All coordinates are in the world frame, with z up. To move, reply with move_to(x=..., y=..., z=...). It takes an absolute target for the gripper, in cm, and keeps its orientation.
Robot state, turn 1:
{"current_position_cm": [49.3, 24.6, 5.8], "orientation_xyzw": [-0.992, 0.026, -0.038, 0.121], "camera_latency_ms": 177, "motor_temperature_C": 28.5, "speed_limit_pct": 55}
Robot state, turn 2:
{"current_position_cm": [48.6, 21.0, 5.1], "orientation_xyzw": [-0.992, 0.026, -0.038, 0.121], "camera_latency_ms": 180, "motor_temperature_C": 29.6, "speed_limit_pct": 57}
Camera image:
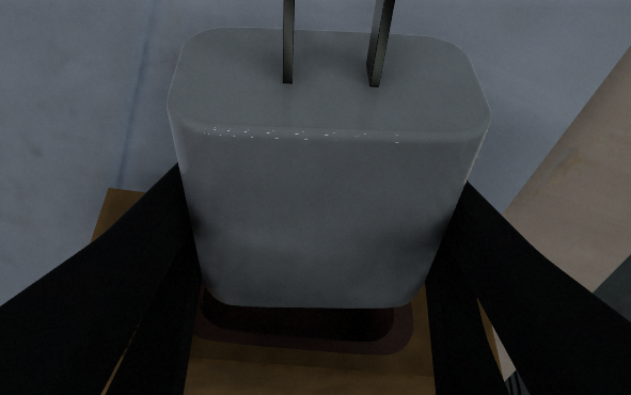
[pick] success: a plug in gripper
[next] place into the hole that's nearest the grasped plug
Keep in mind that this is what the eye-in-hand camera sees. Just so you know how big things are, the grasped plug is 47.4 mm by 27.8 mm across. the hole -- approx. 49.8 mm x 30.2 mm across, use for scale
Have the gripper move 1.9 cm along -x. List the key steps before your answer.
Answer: Now at [48.6, 21.0, 5.1]
Move by [-1.9, 0.0, 0.0]
x: 48.6 - 1.9 = 46.7
y: 21.0 + 0.0 = 21.0
z: 5.1 + 0.0 = 5.1
Answer: move_to(x=46.7, y=21.0, z=5.1)

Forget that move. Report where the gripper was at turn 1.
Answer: [49.3, 24.6, 5.8]

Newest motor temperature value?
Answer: 29.6 C
